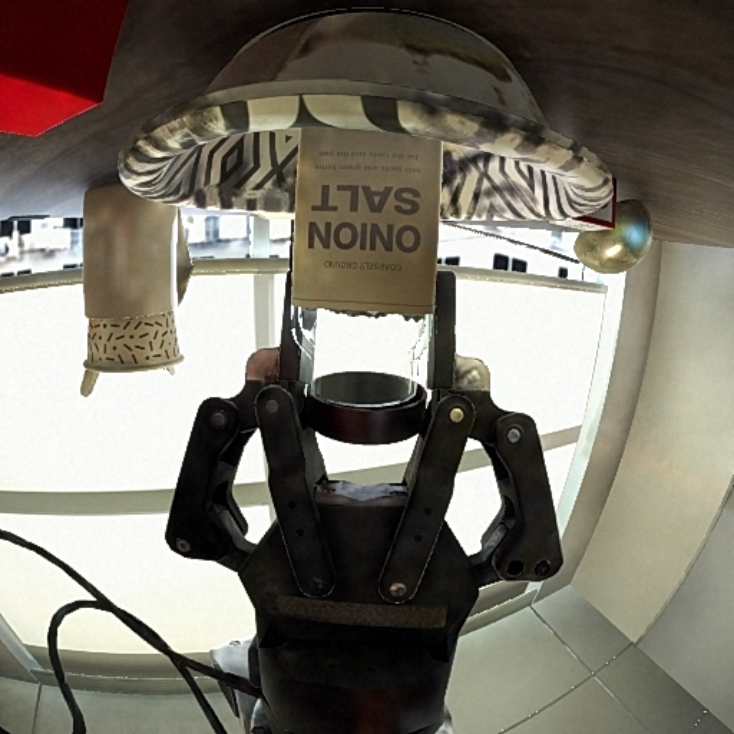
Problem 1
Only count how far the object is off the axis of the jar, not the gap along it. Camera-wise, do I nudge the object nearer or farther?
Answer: nearer
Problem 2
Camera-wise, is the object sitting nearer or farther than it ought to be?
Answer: farther
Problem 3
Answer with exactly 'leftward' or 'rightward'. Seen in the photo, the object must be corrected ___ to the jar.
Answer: leftward
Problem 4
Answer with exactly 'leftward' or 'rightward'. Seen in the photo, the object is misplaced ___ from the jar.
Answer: rightward
